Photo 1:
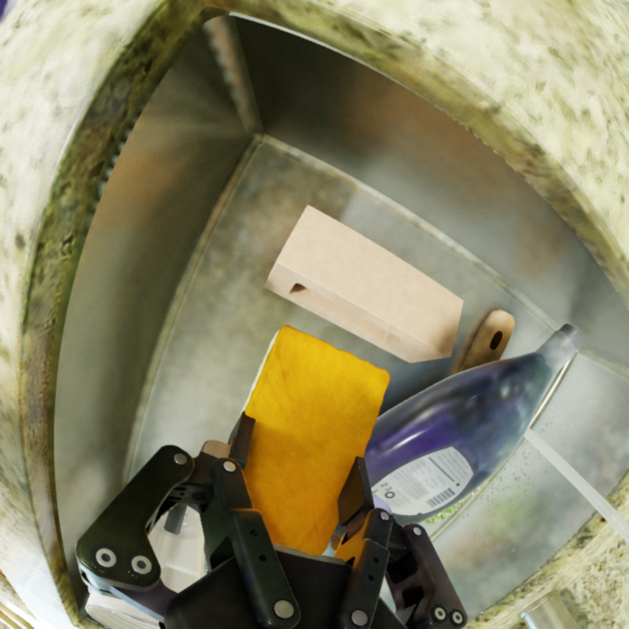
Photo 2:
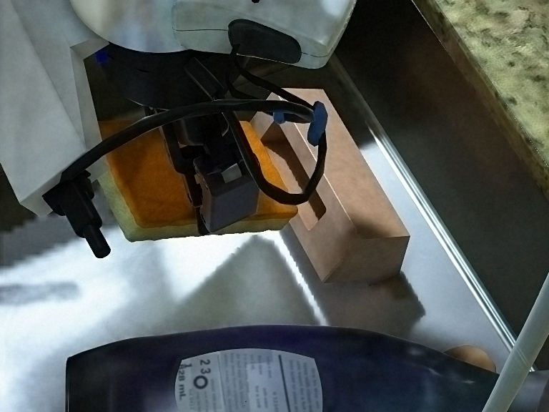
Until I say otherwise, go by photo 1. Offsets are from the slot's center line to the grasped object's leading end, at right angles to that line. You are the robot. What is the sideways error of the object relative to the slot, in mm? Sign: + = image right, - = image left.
+2.5 mm

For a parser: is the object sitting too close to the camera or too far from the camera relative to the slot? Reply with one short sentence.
It is too close to the camera.

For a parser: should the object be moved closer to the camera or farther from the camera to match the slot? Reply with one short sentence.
It should be moved farther from the camera.

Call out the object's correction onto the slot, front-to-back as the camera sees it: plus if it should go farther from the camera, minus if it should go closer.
+2.1 mm

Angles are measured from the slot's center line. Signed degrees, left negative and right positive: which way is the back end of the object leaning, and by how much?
+2°
